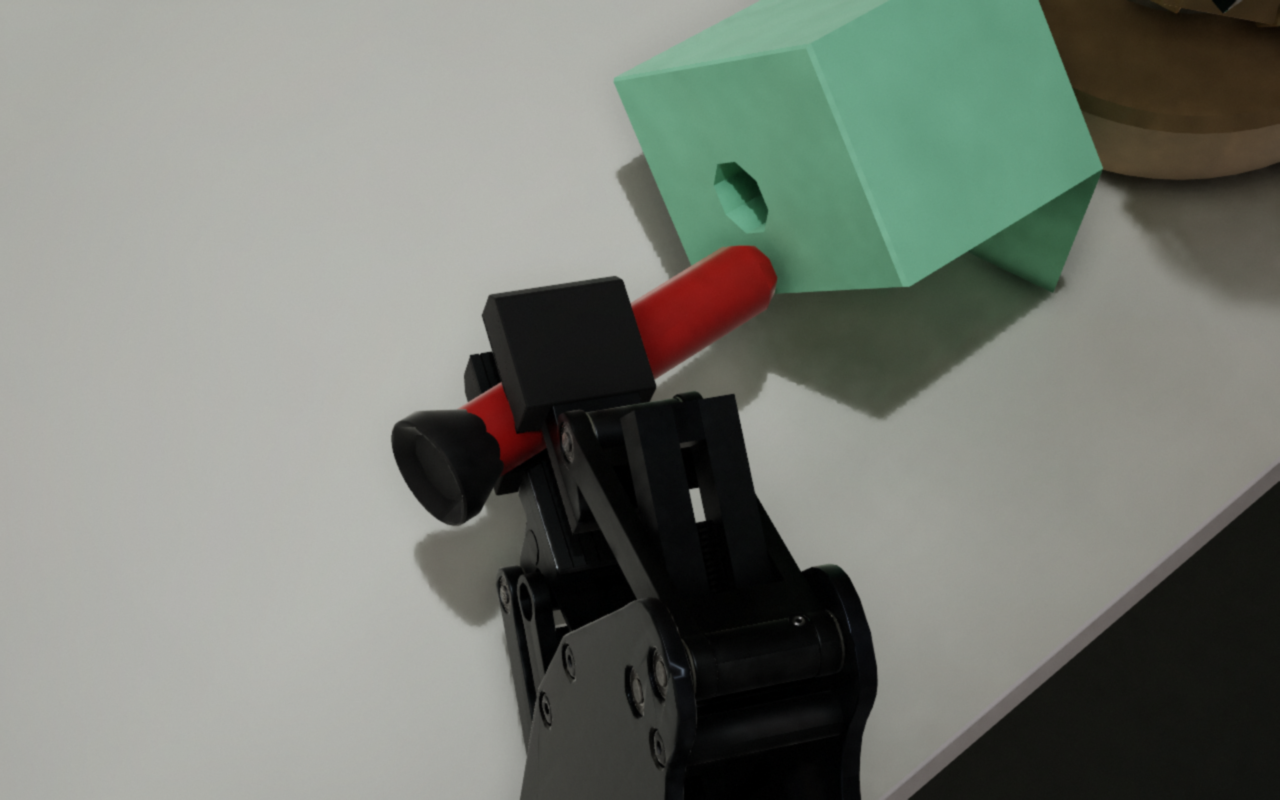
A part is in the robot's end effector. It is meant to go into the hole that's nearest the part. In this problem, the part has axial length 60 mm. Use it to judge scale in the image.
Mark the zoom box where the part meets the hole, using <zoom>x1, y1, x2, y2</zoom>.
<zoom>590, 100, 920, 430</zoom>
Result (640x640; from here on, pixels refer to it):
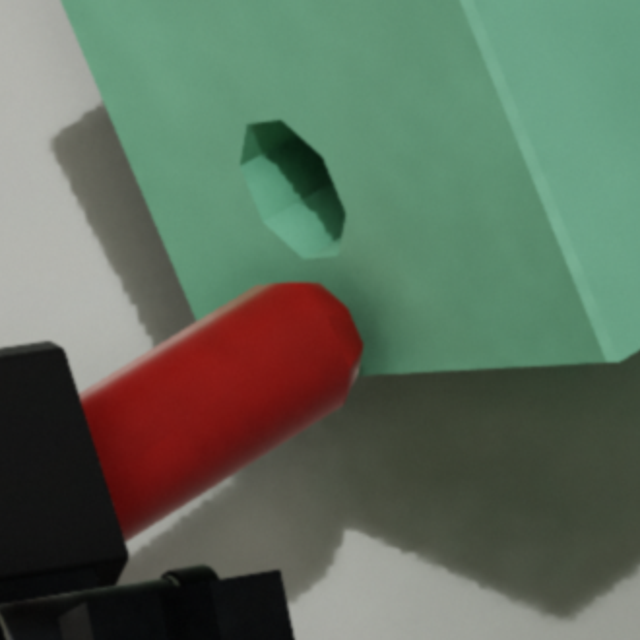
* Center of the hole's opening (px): x=292, y=190
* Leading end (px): x=330, y=326
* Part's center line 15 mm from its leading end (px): x=176, y=421
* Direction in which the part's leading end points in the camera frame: [0.75, -0.47, 0.46]
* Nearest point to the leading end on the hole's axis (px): x=270, y=202
